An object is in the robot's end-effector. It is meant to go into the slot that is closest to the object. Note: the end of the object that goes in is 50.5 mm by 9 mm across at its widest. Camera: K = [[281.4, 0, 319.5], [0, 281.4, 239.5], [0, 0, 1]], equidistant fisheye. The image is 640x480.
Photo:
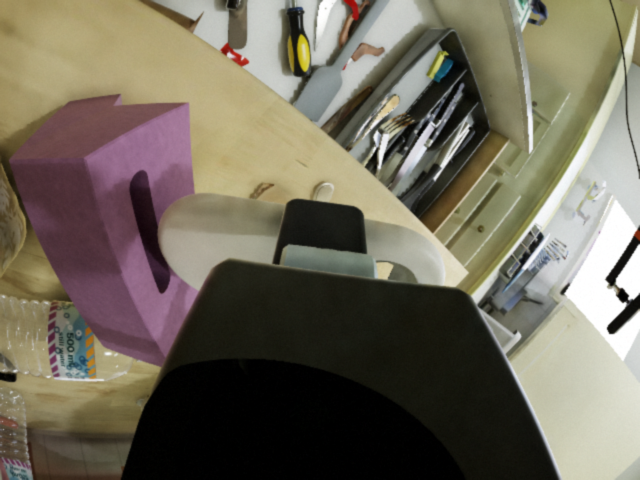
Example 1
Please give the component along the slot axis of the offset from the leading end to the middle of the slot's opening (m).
0.0017 m
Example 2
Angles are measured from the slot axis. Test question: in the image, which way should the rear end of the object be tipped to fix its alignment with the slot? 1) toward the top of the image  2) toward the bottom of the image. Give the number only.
1
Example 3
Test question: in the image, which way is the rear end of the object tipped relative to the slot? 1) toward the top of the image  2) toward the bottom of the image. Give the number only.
2
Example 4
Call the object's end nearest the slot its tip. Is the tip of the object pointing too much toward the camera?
No
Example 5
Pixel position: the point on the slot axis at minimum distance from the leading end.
[155, 240]
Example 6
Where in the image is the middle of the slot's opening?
[151, 239]
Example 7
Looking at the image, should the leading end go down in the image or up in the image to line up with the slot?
Up
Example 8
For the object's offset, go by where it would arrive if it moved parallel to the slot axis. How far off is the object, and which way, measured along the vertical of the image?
0.6 mm toward the bottom
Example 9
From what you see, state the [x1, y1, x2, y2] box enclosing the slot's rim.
[130, 171, 170, 293]
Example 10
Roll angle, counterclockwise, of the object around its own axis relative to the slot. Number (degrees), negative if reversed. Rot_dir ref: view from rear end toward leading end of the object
6
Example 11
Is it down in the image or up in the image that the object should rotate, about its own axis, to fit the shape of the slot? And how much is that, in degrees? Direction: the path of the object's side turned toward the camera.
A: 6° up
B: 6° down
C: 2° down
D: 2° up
A
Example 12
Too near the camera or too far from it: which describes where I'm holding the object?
Too far from it.
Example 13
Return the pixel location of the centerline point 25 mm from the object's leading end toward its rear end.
[220, 255]
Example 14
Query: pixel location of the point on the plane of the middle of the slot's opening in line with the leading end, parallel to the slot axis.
[158, 242]
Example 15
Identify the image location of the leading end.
[161, 242]
